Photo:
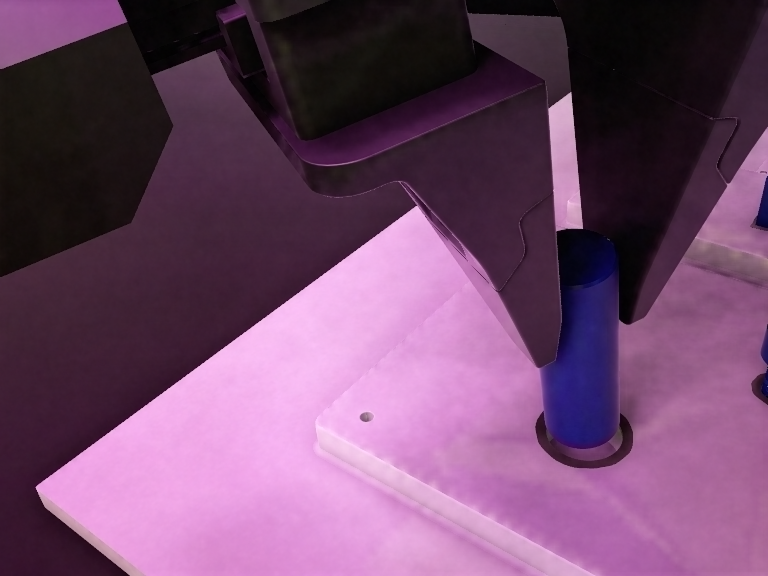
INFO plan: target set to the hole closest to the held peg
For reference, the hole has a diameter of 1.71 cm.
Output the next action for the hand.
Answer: Tilt the held peg's top 4.8 deg right and 9.9 deg away from the camera, pivoting on its leading end. Shift the held peg 1 mm right and 3 mm away from the camera. Then push it straight in.
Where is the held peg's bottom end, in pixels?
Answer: (581, 419)
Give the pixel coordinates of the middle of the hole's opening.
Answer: (584, 432)
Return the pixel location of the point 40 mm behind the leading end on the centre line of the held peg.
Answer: (575, 292)
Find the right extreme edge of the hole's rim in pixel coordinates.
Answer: (623, 437)
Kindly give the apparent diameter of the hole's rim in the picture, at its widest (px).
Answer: 77 px
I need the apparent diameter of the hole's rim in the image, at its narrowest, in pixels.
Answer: 53 px
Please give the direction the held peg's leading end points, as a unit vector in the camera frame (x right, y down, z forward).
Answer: [0.20, 0.70, 0.68]
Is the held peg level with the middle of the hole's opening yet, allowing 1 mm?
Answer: no
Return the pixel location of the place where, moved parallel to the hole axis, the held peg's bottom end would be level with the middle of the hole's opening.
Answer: (579, 442)
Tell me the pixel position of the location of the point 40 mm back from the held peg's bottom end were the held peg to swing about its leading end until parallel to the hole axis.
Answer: (595, 270)
